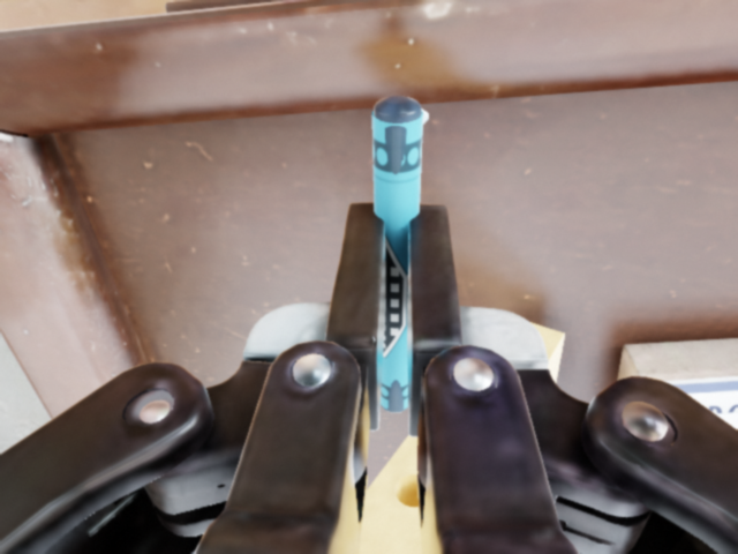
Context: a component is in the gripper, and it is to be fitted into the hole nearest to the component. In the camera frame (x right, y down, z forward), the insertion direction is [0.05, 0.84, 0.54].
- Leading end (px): (395, 404)
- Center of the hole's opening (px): (413, 490)
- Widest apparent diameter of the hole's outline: 37 px
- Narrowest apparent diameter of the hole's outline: 32 px
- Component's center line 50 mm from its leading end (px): (396, 237)
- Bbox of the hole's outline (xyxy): [395, 474, 432, 507]
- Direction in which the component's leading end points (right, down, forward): [0.02, 0.78, 0.63]
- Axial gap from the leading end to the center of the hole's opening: 29 mm
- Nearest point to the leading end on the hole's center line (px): (413, 414)
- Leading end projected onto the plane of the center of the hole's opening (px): (397, 479)
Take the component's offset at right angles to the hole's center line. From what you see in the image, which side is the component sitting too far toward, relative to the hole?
The left
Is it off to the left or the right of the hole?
left
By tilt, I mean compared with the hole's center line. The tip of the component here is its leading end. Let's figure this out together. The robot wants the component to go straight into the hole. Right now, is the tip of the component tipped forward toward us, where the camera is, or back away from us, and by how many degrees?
Back away from us, 6 degrees.
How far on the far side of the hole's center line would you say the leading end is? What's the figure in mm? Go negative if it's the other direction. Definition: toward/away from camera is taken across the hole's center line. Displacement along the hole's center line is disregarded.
3
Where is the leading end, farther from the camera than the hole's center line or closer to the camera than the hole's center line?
Farther
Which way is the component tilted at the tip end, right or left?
Left
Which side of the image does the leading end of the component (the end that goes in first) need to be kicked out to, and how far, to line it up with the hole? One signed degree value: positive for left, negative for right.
-2°
